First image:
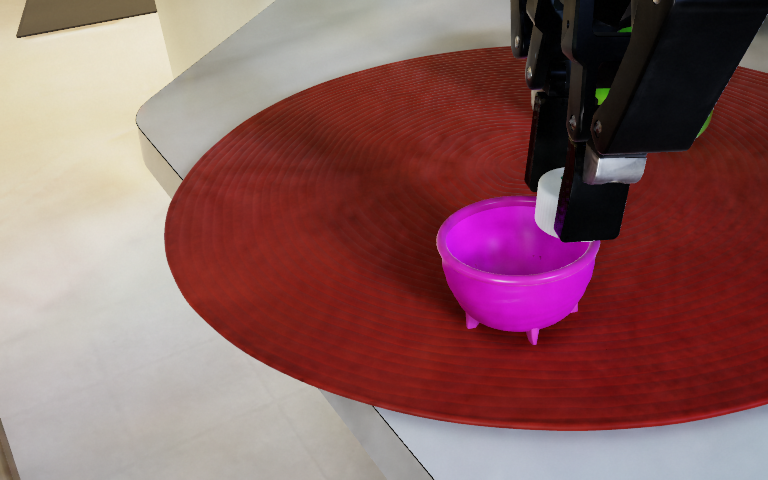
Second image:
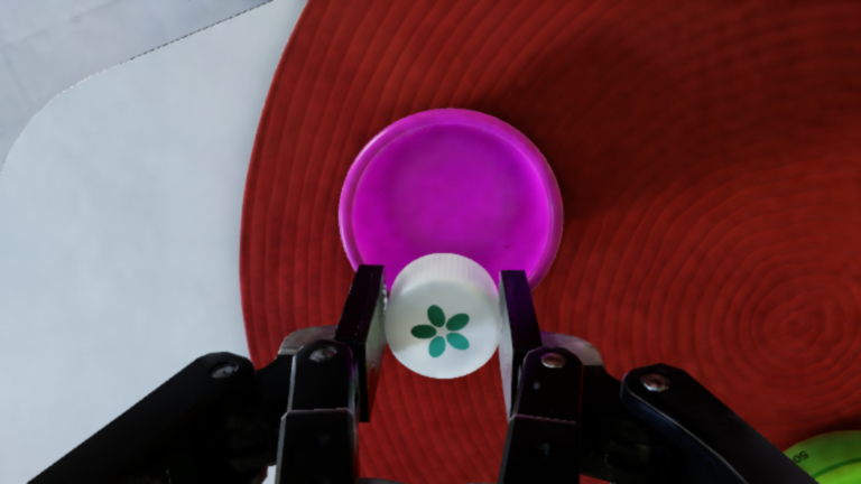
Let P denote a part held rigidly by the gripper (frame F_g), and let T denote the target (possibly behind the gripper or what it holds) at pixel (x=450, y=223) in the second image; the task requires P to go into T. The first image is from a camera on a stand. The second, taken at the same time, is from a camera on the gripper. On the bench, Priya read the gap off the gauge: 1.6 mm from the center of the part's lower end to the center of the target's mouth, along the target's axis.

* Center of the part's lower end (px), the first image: (575, 222)
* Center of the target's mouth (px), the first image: (517, 233)
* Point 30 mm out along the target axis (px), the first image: (516, 160)
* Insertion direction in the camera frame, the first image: [0.09, 0.85, 0.52]
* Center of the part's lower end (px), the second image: (444, 301)
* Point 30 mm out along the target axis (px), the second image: (448, 263)
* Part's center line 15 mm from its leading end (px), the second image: (442, 329)
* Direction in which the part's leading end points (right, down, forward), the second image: [0.04, -0.40, 0.92]
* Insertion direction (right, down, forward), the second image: [0.04, -0.32, 0.95]
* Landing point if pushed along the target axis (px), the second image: (444, 298)
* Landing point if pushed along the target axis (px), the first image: (575, 225)

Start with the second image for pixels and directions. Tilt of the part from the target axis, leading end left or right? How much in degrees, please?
0°

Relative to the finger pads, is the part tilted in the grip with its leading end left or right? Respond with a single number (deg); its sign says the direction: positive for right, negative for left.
0

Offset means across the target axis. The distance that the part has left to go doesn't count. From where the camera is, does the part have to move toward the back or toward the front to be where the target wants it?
front

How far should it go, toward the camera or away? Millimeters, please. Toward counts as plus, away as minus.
+21.6 mm

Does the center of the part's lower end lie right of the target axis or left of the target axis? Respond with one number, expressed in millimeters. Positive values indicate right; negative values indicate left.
-0.5

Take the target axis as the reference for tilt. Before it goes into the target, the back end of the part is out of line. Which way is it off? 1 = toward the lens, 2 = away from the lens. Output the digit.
2

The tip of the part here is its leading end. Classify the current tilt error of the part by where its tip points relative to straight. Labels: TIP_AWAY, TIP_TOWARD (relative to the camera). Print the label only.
TIP_TOWARD

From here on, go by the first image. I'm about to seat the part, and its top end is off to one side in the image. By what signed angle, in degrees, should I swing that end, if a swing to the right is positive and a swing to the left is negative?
-4°
